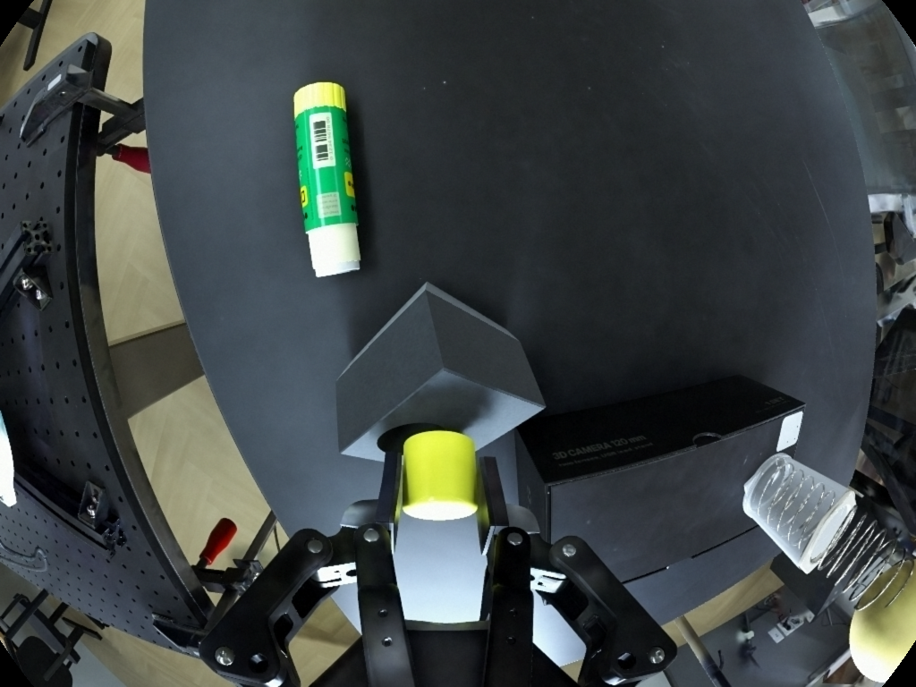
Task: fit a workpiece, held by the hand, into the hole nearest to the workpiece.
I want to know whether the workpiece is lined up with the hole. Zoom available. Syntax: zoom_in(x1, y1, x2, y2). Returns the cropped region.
zoom_in(340, 390, 570, 620)
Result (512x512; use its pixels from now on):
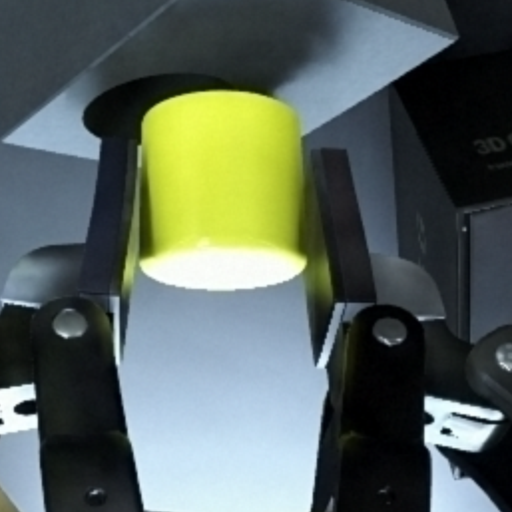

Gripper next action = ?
Swing the workpiece's rear end 10° right, pivoting on its leading end. Shift the workpiece 11 mm left and 3 mm farther from the camera. Then guide it straight in.

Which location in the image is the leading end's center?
(221, 126)

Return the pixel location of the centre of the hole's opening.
(161, 111)

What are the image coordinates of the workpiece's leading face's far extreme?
(224, 156)

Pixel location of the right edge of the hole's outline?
(239, 97)

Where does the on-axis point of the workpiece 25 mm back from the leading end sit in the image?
(222, 248)

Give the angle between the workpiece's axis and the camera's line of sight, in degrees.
65°

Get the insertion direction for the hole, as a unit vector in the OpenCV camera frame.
[-0.21, -0.75, 0.62]

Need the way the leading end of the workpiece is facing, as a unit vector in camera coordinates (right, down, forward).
[-0.03, -0.76, 0.65]

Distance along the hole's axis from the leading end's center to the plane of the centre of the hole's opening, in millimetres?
7 mm

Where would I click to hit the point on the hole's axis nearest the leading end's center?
(166, 142)

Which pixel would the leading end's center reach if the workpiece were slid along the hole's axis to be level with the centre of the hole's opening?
(214, 94)

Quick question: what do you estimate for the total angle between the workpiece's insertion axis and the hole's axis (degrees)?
10°
